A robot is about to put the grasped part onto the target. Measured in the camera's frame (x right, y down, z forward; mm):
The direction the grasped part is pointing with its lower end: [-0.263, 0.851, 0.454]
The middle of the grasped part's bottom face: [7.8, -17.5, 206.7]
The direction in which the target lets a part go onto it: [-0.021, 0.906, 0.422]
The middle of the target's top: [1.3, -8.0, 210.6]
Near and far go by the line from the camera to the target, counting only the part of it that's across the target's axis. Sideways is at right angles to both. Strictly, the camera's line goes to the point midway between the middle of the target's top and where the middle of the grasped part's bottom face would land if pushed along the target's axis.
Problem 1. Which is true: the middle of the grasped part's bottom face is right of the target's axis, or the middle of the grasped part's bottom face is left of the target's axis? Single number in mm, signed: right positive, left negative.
+6
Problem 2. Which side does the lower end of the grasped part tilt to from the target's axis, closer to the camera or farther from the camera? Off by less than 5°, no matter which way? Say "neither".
neither
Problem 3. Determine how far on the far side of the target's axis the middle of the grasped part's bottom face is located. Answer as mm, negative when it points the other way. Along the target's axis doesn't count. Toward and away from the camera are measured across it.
+1
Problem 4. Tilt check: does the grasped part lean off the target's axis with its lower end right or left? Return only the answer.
left
